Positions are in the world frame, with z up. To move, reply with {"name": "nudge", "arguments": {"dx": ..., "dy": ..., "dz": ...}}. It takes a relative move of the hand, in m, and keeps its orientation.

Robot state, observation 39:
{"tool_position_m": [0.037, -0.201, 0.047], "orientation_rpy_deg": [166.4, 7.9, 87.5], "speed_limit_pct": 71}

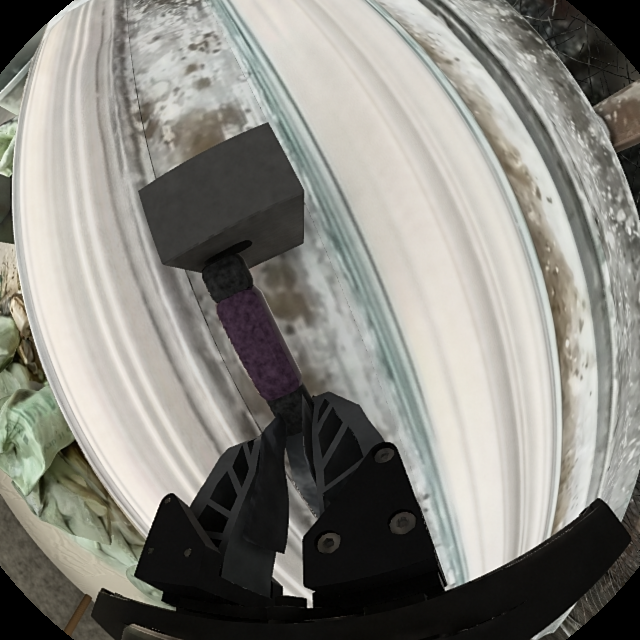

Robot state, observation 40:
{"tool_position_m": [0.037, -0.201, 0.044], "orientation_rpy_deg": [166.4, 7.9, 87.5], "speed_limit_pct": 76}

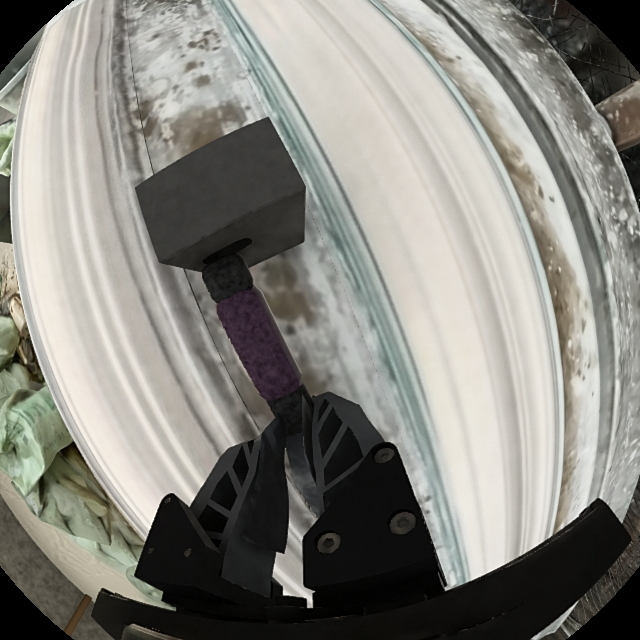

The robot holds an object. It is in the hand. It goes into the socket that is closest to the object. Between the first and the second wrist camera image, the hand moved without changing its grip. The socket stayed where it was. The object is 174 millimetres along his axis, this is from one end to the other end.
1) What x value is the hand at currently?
0.037 m

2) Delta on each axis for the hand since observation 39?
[0.000, 0.000, -0.003]

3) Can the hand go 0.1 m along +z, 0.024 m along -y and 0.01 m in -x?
{"name": "nudge", "arguments": {"dx": -0.010, "dy": -0.024, "dz": 0.100}}
